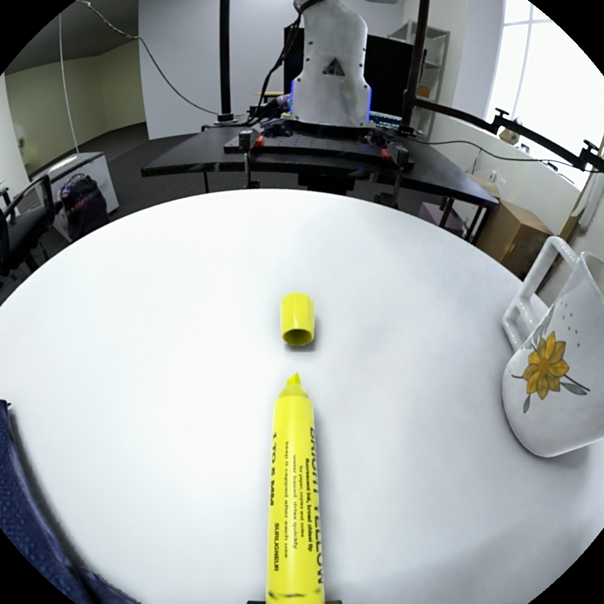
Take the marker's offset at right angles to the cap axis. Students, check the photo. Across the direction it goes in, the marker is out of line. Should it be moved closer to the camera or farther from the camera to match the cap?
Farther
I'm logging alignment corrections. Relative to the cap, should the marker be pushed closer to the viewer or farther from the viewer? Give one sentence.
It should be pushed farther from the viewer.
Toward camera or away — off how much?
4.4 mm toward the camera.
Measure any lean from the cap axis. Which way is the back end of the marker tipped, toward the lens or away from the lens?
Toward the lens
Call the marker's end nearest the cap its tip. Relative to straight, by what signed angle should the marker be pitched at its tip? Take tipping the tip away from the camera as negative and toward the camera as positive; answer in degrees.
+8.9°
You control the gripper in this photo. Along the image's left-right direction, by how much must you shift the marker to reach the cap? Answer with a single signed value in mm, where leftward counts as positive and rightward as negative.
-1.9 mm
